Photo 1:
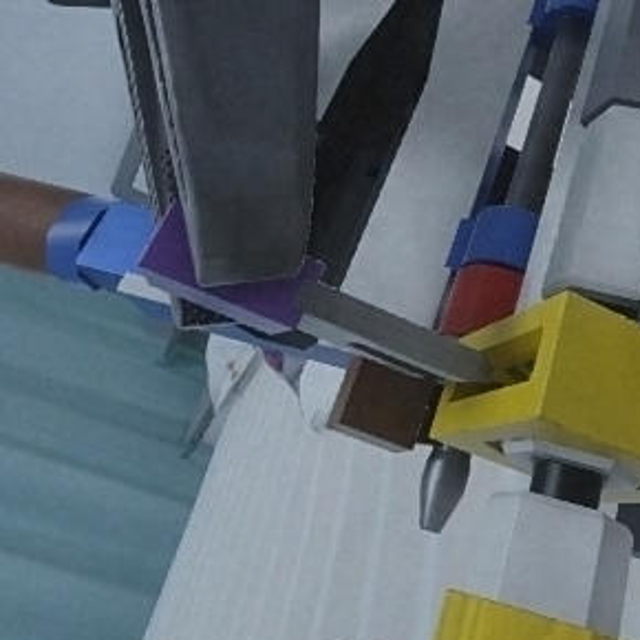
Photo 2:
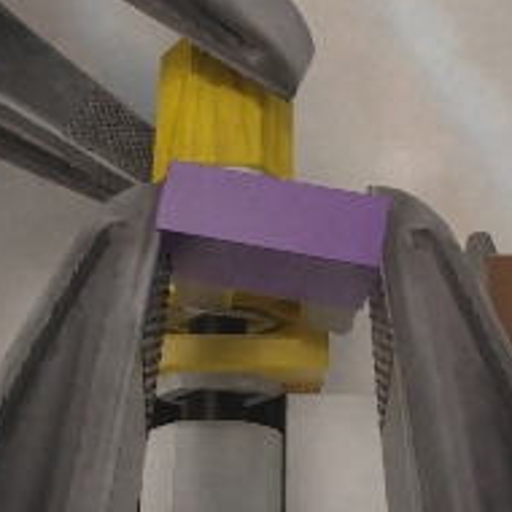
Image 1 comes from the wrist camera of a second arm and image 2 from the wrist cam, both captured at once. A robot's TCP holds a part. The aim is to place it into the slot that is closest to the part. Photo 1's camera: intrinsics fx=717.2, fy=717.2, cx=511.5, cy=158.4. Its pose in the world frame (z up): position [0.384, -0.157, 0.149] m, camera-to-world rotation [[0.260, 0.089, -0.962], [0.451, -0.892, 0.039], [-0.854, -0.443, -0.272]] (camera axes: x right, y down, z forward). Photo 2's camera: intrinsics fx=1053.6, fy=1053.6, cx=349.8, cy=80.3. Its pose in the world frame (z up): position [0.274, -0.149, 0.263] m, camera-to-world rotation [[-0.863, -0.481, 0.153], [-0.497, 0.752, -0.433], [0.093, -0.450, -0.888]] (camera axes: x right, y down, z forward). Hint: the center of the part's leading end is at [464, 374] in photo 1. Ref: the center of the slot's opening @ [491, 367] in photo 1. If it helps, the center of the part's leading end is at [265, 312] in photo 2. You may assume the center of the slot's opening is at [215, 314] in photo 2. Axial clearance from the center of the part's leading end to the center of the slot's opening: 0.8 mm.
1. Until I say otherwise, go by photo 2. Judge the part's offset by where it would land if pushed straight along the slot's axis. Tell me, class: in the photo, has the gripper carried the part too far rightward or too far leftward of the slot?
It has carried it too far rightward.

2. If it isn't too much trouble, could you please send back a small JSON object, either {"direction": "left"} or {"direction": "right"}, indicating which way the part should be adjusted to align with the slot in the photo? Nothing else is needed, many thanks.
{"direction": "left"}

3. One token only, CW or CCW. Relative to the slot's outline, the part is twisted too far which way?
CW

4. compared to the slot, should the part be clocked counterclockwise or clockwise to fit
counterclockwise

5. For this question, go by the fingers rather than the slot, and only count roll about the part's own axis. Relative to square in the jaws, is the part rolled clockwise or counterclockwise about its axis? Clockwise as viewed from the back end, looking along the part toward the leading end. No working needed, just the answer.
clockwise

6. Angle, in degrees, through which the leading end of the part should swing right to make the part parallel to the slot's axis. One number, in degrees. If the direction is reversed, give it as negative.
0
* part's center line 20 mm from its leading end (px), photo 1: [330, 317]
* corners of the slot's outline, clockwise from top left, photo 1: [460, 359], [543, 326], [530, 379], [447, 402]
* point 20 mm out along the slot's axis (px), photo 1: [350, 308]
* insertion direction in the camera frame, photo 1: [0.85, 0.44, 0.27]
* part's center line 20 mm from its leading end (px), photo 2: [268, 272]
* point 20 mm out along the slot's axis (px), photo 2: [212, 274]
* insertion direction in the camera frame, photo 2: [-0.09, 0.45, 0.89]
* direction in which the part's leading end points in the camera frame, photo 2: [-0.09, 0.44, 0.89]
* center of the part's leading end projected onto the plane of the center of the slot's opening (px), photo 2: [265, 314]
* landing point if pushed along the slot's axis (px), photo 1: [469, 376]

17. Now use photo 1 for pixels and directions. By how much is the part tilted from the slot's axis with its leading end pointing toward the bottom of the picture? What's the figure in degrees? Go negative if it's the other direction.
0

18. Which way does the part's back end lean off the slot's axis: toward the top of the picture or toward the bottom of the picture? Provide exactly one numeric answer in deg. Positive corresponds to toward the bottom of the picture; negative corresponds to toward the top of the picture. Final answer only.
0
